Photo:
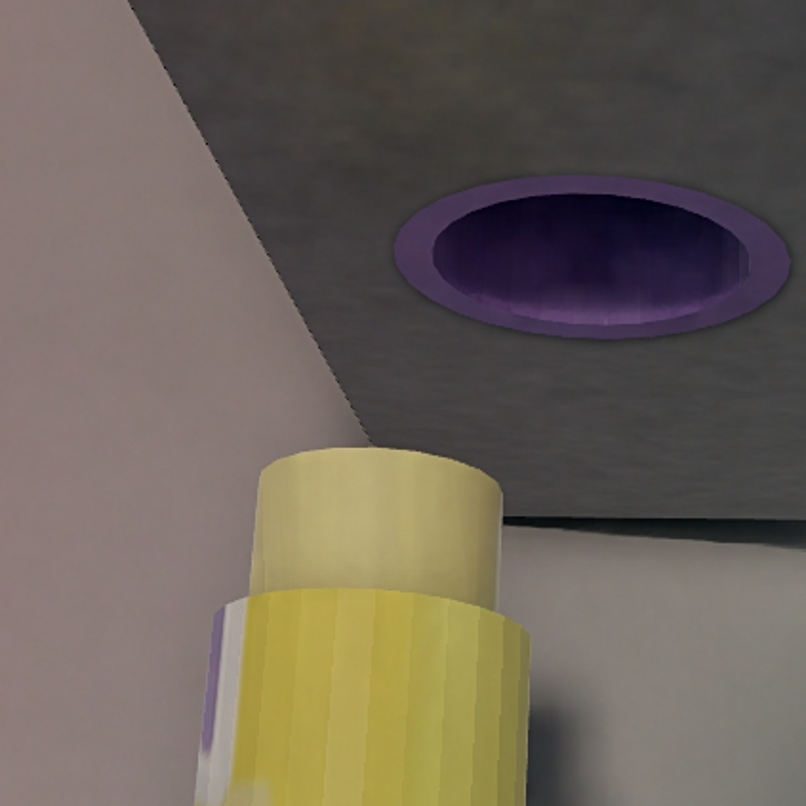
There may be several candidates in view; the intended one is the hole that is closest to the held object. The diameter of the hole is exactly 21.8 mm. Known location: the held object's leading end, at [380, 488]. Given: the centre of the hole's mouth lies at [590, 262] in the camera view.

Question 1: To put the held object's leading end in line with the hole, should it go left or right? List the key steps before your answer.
Leading end at [380, 488], hole at [590, 262]
Gap along the axis ≈ 16.2 mm
Pushed straight in, it lands at [397, 267]
Its miss has a component of 192.3 px left
Scale that way ≈ 14.53 px/mm
Offset = 192.3 / 14.53 = 13.2 mm
Answer: right
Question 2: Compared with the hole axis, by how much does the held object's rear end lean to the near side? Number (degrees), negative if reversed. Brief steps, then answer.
If it were straight, the held object would be seen about 72° from end-on
It's seen about 71° from end-on
Its rear end leans 72 - 71 = 1° to the near side, so its leading end points to the far side
Answer: 1
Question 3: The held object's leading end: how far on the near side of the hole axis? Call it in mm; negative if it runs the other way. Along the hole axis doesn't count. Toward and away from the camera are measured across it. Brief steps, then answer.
Leading end at [380, 488], hole at [590, 262]
Gap along the axis ≈ 16.2 mm
Pushed straight in, it lands at [397, 267]
Its miss has a component of 15.2 px to the far side
Scale that way ≈ 5.92 px/mm
Offset = 15.2 / 5.92 = 2.6 mm
Answer: -2.6
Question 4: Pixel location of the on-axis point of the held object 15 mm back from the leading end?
[365, 712]
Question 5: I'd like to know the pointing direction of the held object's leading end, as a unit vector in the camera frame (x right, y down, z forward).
[0.06, -0.90, 0.43]
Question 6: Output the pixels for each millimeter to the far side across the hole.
6.0
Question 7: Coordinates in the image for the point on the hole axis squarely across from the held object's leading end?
[581, 488]
